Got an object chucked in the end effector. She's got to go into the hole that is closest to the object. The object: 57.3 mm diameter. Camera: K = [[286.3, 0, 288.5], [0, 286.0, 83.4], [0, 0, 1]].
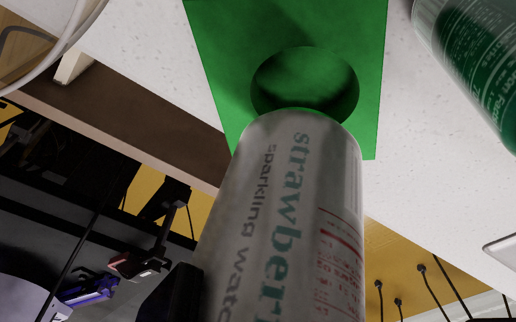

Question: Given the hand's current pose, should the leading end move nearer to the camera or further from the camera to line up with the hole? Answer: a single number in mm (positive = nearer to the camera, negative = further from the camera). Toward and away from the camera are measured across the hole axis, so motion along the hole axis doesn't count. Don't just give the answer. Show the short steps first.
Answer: Leading end at x=301, y=140, hole at x=304, y=95
Gap along the axis ≈ 23.4 mm
Pushed straight in, it lands at x=301, y=110
Its miss has a component of 14.8 px further from the camera
Scale that way ≈ 1.44 px/mm
Offset = 14.8 / 1.44 = 10.3 mm
Answer: 10.3

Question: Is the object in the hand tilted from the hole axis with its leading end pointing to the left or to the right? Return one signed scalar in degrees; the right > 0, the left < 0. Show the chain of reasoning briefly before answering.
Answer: Leading end at x=301, y=140
50 mm back along its center line: x=281, y=248
If it were straight, that would be at x=303, y=245
The difference has a component of 21.7 px to the left
At about 2.84 px/mm, that's 21.7 / 2.84 = 7.6 mm
Its tail end leans asin(7.6 / 50) = 9° that way, so its leading end points to the right
Answer: 9

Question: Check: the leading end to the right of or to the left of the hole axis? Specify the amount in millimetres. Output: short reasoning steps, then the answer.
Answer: Leading end at x=301, y=140, hole at x=304, y=95
Gap along the axis ≈ 23.4 mm
Pushed straight in, it lands at x=301, y=110
Its miss has a component of 3.1 px to the left
Scale that way ≈ 1.82 px/mm
Offset = 3.1 / 1.82 = 1.7 mm
Answer: Left, 1.7 mm

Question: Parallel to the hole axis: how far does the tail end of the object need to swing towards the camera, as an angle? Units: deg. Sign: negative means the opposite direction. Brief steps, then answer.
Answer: If it were straight, the object would be seen about 45° from end-on
It's seen about 51° from end-on
Its tail end leans 51 - 45 = 6° further from the camera, so its leading end points nearer to the camera
Answer: 6

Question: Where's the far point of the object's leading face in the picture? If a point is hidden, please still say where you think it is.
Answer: x=303, y=169

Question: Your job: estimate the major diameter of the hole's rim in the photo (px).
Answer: 109 px

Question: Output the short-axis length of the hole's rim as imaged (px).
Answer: 88 px

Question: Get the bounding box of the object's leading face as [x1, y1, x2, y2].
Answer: [255, 105, 350, 169]

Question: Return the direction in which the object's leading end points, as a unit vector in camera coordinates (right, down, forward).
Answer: [0.18, -0.62, 0.76]

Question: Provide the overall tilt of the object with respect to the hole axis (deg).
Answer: 10°
